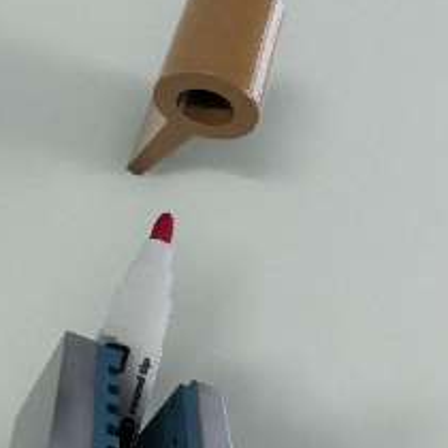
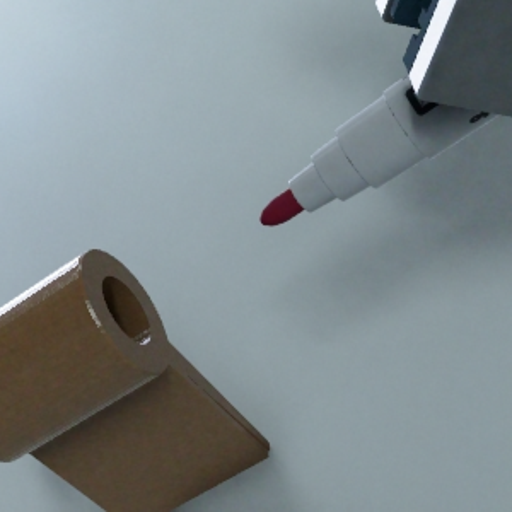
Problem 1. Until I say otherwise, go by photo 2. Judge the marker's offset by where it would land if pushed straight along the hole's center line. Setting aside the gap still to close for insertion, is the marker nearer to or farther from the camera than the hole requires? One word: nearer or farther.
nearer
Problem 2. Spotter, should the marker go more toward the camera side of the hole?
No
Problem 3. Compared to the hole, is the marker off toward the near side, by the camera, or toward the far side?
Toward the near side, 1.7 mm.
